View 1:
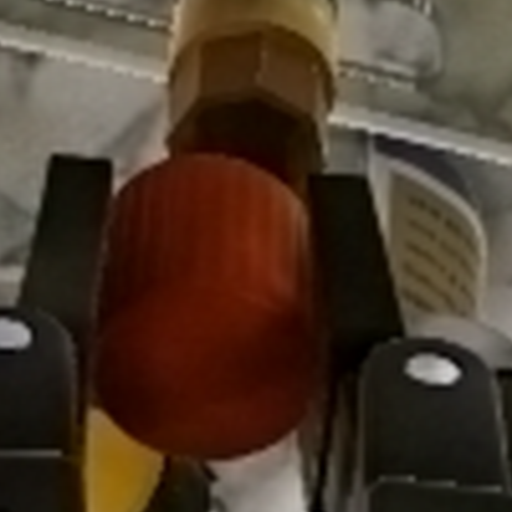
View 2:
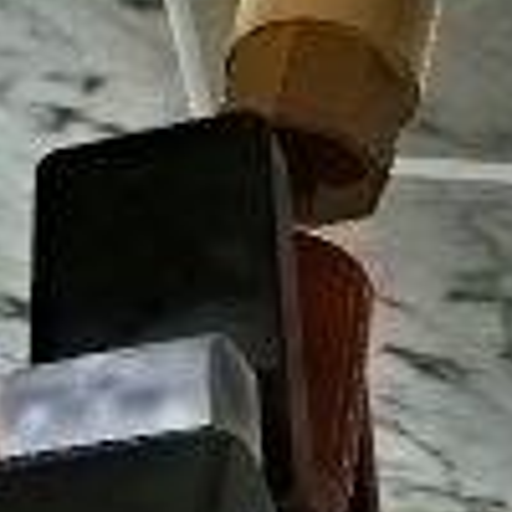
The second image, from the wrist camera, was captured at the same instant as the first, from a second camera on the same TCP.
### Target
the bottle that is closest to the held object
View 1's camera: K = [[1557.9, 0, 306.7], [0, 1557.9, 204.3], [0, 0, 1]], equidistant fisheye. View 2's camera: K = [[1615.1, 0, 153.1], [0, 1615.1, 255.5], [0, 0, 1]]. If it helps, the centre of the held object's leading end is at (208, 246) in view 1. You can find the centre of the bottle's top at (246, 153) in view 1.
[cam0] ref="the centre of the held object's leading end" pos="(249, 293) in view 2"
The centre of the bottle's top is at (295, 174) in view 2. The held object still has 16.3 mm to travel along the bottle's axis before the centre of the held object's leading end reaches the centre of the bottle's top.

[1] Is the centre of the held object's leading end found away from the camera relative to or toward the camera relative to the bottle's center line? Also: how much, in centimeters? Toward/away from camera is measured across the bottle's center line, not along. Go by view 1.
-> Away, 0.04 cm
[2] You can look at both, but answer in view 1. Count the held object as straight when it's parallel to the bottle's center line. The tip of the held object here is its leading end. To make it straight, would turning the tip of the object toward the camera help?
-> Yes
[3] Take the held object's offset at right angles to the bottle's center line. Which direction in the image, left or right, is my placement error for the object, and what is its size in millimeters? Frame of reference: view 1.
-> Left, 3.5 mm
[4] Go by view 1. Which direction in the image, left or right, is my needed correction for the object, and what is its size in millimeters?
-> Right, 3.5 mm
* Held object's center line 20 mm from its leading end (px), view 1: (203, 358)
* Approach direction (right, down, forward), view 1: [0.01, -0.64, 0.77]
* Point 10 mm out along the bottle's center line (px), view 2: (277, 258)
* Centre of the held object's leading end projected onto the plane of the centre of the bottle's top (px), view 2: (281, 153)
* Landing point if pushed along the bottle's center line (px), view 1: (216, 153)
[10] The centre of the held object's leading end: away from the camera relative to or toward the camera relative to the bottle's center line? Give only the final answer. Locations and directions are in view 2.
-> Toward
